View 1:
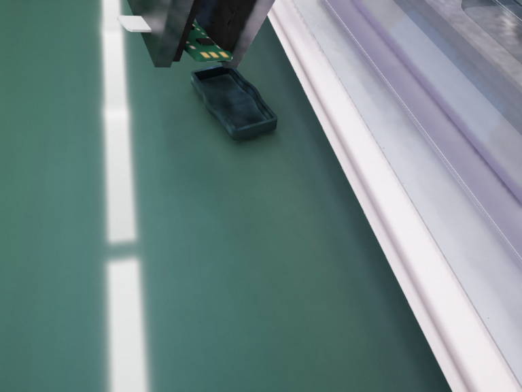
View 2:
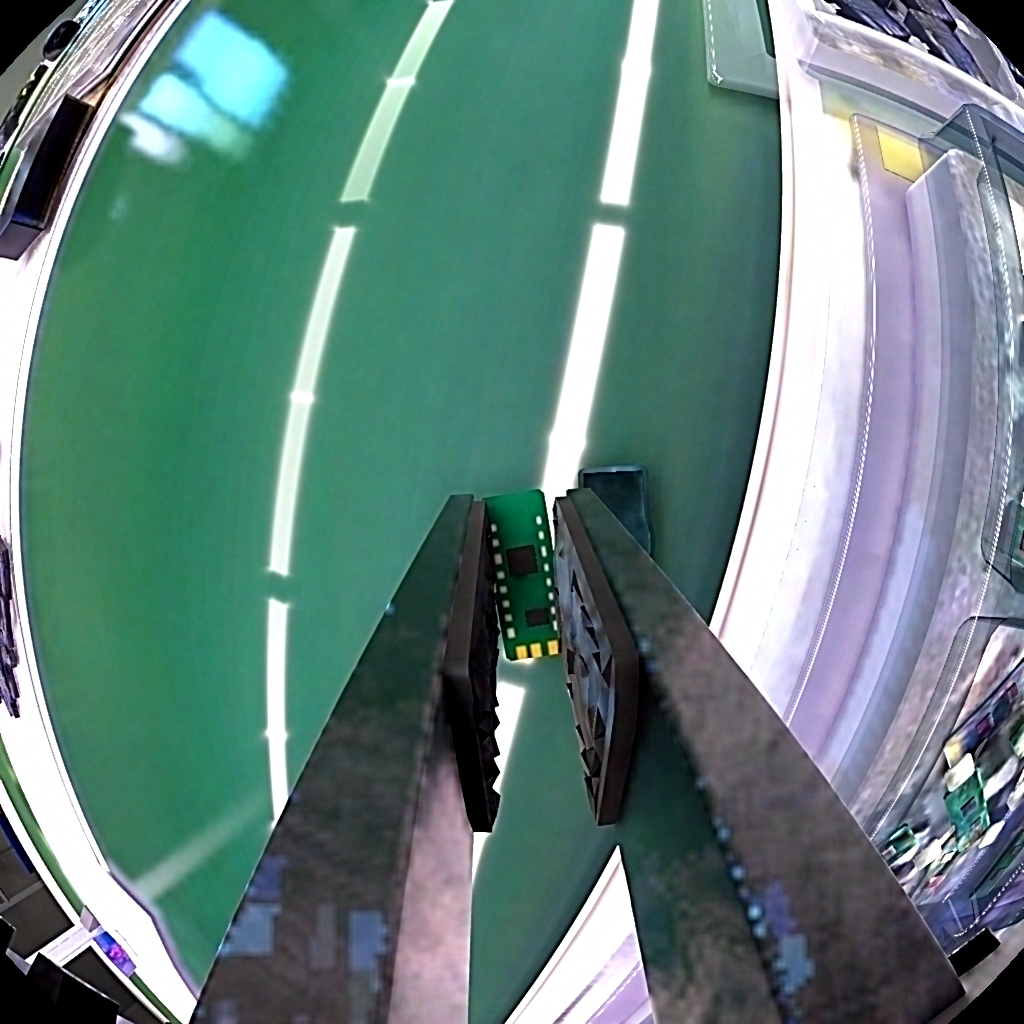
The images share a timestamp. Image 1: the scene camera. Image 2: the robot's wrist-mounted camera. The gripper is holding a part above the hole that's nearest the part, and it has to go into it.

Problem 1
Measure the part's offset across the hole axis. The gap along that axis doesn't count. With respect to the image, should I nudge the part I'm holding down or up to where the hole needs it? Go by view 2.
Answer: up
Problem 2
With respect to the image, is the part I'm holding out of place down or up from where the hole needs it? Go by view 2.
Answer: down
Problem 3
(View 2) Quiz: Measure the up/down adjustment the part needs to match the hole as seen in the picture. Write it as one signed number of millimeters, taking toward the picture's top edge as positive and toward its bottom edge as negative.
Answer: +2.4 mm
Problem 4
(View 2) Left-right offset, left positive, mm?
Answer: 14.8 mm
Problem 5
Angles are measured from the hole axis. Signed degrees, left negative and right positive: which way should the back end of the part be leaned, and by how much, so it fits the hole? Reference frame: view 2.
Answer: -14.4°
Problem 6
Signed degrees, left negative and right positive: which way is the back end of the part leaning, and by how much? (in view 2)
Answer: +14.4°
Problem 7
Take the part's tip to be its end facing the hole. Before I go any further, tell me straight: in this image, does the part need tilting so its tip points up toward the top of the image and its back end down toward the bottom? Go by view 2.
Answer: Yes
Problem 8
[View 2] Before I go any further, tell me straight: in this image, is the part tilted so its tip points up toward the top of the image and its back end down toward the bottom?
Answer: No
